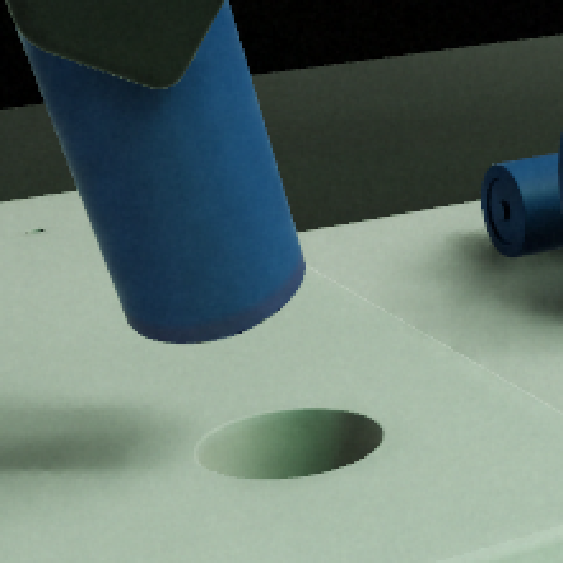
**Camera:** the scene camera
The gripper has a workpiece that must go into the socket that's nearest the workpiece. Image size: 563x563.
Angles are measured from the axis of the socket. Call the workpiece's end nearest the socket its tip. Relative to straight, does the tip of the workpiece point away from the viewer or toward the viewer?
away

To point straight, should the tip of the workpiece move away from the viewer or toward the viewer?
toward

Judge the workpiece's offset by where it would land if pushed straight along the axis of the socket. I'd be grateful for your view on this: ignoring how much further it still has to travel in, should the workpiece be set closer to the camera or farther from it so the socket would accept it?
farther

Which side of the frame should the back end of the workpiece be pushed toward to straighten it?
Right

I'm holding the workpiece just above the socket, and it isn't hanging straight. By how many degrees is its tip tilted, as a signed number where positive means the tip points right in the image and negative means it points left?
10°

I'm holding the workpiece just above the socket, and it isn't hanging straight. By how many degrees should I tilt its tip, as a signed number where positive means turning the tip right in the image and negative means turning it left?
-10°

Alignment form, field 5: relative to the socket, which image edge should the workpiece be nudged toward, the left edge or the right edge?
Right edge

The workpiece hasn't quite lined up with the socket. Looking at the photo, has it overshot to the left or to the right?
It has overshot to the left.

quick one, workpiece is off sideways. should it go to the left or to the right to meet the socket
to the right
